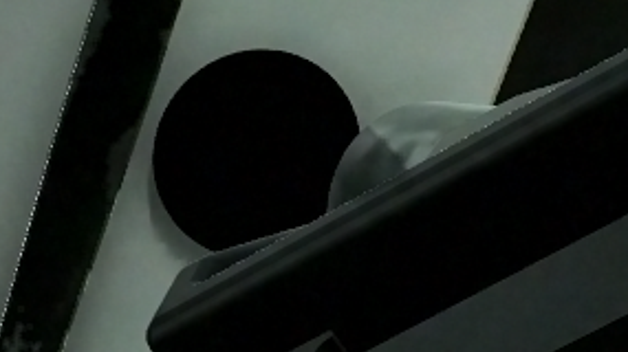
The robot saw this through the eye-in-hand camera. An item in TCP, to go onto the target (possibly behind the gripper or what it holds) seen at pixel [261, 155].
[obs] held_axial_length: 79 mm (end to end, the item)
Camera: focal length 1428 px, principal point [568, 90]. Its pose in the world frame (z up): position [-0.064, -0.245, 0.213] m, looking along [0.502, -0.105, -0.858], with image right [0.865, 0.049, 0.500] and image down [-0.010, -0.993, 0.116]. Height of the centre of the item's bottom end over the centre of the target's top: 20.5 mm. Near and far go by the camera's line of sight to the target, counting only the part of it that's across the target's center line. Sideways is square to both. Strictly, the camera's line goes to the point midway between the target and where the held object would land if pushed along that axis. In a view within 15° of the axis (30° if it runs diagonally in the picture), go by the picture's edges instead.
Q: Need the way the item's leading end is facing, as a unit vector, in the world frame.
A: [0.02, -0.09, -1.00]
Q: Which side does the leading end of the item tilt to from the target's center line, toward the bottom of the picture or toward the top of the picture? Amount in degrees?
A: 4 degrees down
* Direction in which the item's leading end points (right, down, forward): [-0.48, -0.03, 0.88]
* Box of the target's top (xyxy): [154, 49, 361, 258]
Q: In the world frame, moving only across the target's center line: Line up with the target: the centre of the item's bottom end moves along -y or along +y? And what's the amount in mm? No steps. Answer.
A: 5.5 mm +y
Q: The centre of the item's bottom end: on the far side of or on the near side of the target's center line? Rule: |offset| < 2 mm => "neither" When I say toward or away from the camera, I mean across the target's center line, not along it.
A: Far side
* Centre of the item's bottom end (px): [430, 208]
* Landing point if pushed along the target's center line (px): [377, 184]
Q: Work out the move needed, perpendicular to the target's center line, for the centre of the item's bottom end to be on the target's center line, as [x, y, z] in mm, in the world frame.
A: [-19.3, 5.5, 0.0]
